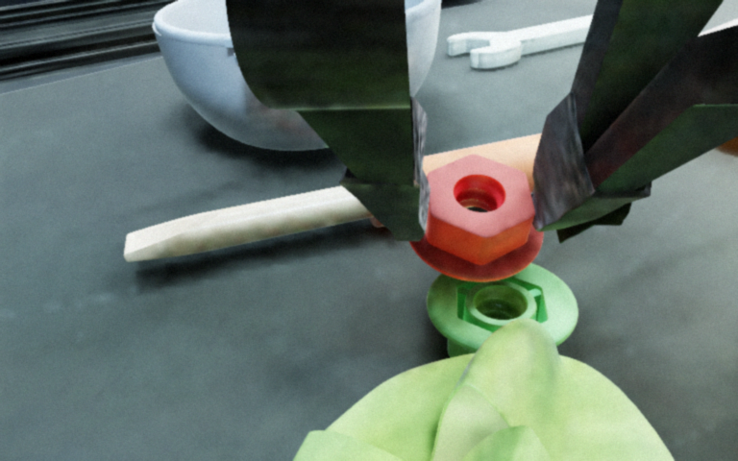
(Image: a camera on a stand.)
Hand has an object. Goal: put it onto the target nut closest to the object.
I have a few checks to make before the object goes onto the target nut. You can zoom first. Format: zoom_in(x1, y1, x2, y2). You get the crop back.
zoom_in(320, 120, 660, 460)
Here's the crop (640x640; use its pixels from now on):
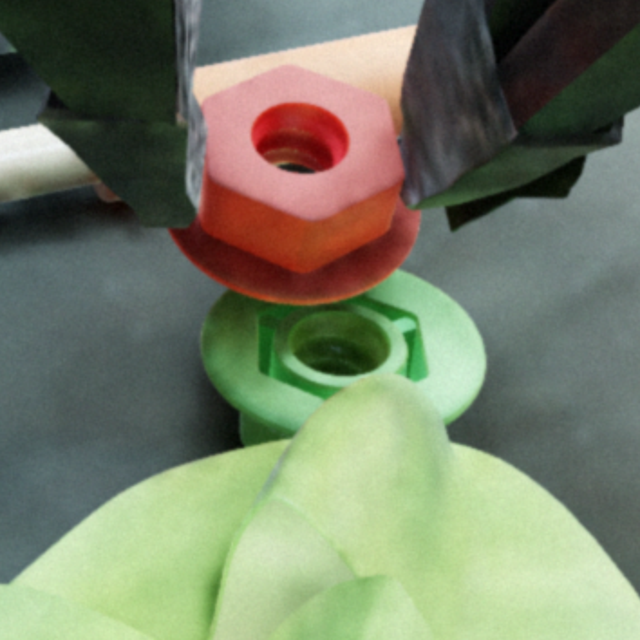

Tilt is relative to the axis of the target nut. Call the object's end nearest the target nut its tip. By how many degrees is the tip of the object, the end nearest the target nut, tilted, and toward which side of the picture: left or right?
6° to the left

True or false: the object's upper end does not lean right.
false

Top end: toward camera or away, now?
toward

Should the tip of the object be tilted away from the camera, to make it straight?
No

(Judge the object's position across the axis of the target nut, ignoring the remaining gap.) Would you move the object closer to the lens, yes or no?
Yes

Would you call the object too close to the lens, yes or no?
No

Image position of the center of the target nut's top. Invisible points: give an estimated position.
x=339, y=335

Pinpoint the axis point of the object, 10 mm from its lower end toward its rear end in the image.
x=297, y=152

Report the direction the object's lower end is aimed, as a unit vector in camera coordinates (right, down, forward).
[0.02, 0.64, 0.77]

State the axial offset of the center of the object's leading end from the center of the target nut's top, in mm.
8 mm

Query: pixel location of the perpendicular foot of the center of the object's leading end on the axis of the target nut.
x=343, y=284

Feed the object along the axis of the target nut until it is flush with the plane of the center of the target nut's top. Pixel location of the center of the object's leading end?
x=285, y=250
